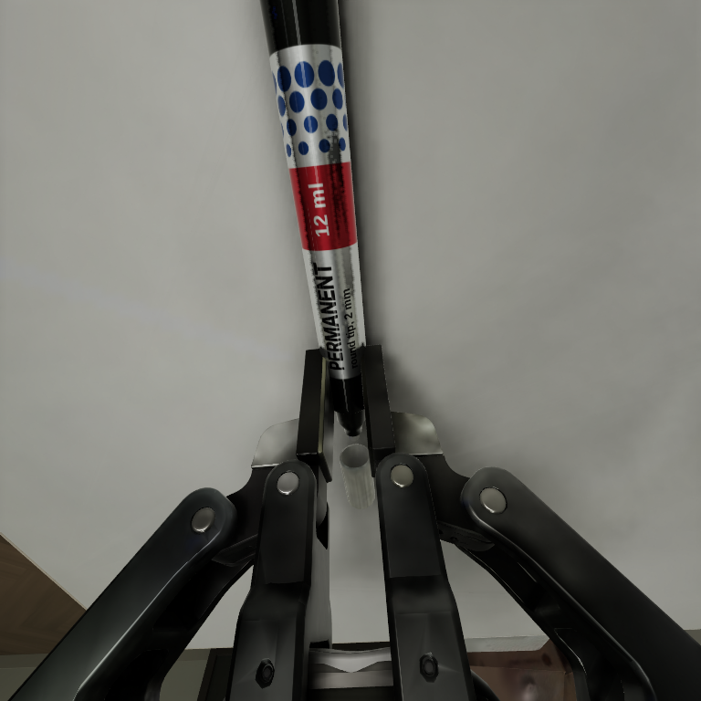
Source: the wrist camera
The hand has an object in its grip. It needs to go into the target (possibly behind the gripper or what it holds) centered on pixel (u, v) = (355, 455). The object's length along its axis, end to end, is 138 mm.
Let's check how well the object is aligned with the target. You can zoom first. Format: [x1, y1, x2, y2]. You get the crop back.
[280, 370, 410, 500]
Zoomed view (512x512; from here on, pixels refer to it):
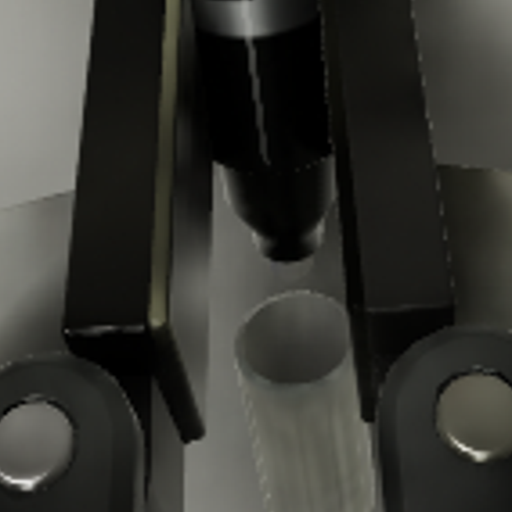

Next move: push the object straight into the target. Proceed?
Yes. It's lined up and straight, so slide it straight in.
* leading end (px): (294, 280)
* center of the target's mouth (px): (296, 338)
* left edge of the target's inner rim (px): (241, 347)
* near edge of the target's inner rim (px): (302, 384)
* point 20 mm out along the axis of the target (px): (274, 199)
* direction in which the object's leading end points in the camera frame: [0.10, 0.85, 0.52]

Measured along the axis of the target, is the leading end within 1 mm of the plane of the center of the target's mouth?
no
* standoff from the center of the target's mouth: 9.0 mm
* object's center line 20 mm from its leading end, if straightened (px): (271, 130)
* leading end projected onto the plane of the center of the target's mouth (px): (303, 339)
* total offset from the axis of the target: 0.8 mm
